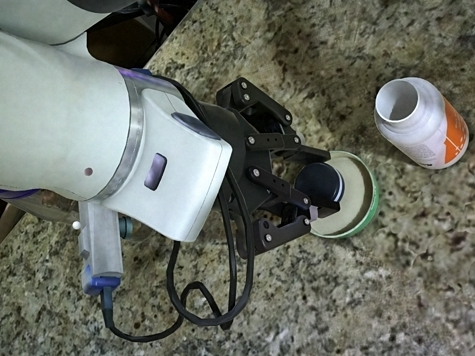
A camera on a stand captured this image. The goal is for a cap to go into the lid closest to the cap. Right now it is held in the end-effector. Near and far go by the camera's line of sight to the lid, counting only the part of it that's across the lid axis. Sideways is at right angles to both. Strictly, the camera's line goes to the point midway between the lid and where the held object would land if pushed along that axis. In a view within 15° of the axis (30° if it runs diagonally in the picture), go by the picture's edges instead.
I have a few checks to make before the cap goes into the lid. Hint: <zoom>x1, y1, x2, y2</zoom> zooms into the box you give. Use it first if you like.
<zoom>230, 80, 410, 260</zoom>
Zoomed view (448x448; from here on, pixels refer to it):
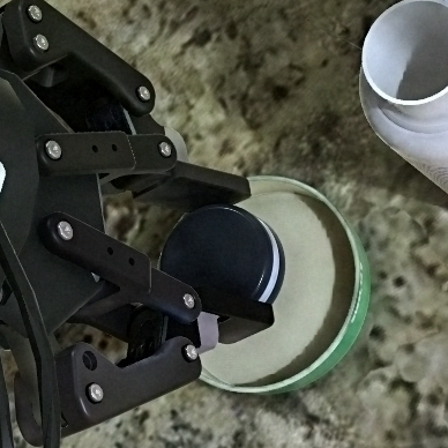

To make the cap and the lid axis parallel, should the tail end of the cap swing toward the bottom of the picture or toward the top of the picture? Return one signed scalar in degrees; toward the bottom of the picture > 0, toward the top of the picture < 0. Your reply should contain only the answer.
0.0

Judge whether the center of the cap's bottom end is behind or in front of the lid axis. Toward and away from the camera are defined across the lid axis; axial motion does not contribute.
behind

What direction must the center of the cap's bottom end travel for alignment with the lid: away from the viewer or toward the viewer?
toward

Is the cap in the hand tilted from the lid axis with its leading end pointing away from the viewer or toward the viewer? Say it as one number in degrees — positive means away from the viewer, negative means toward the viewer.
-1.5
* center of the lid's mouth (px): x=253, y=282
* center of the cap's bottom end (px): x=230, y=271
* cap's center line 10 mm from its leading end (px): x=217, y=264
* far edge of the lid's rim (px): x=171, y=238
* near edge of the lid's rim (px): x=341, y=328
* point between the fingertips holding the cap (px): x=242, y=261
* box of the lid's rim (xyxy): [158, 179, 354, 387]
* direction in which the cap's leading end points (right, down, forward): [0.51, 0.23, 0.83]
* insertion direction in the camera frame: [0.49, 0.22, 0.84]
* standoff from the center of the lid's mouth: 2.2 mm
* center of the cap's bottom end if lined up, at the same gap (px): x=251, y=280
